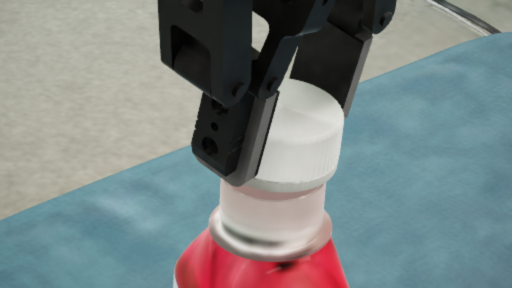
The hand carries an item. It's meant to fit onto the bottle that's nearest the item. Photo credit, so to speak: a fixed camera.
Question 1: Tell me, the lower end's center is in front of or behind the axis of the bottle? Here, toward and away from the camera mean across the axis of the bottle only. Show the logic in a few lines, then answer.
Lower end at (275, 157), bottle at (273, 173)
Gap along the axis ≈ 3.5 mm
Pushed straight on, it lands at (274, 166)
Its miss has a component of 7.2 px away from the viewer
Scale that way ≈ 1.62 px/mm
Offset = 7.2 / 1.62 = 4.4 mm
Answer: Behind
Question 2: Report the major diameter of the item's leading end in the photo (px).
125
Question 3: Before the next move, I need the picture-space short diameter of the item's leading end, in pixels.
68
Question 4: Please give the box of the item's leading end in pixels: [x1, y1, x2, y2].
[212, 123, 336, 193]
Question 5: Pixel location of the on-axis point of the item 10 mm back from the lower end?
(278, 131)
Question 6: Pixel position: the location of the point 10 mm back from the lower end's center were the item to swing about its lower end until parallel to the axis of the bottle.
(276, 130)
